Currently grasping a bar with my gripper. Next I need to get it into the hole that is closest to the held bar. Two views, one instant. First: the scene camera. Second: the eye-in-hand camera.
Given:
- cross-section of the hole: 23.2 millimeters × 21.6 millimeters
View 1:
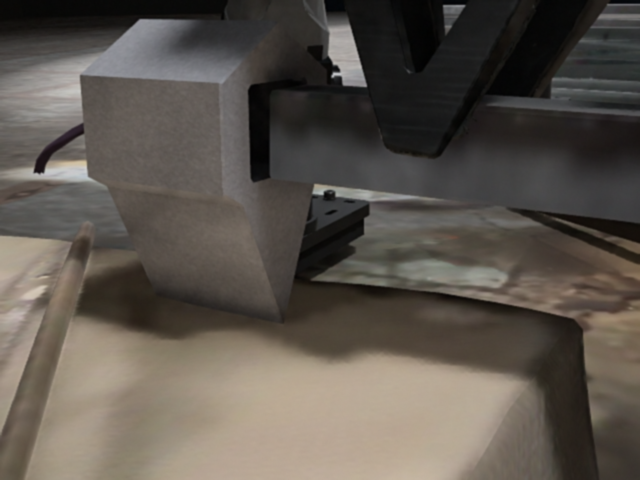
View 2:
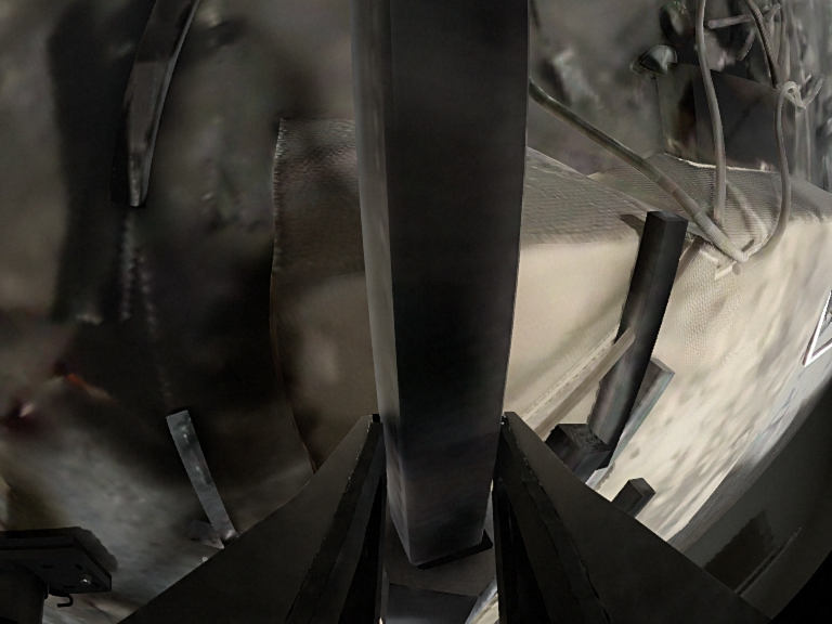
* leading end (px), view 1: (292, 129)
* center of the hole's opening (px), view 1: (279, 128)
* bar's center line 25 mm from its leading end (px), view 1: (393, 139)
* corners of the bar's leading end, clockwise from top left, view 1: (269, 90), (314, 83), (313, 164), (269, 179)
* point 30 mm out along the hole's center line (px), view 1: (396, 138)
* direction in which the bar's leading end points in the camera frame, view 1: [-0.89, -0.13, 0.43]
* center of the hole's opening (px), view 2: (443, 530)
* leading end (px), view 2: (435, 528)
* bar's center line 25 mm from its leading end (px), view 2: (436, 476)
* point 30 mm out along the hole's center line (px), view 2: (459, 465)
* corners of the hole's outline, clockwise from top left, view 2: (394, 511), (464, 493), (495, 547), (419, 571)
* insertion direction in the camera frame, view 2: [-0.08, 0.87, 0.49]
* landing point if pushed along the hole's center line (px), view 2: (434, 531)
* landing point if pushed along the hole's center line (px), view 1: (286, 129)

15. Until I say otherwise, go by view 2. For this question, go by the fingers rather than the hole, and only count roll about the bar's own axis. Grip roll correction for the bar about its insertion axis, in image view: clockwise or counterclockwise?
clockwise

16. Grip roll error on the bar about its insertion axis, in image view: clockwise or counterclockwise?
counterclockwise

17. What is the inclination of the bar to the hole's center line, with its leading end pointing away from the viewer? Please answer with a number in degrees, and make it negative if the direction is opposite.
2.2

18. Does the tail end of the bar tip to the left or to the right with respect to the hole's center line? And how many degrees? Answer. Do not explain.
5.6° left

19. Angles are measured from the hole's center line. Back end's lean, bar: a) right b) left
b

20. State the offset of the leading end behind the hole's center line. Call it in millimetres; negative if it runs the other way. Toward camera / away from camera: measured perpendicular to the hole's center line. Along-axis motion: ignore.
-1.0
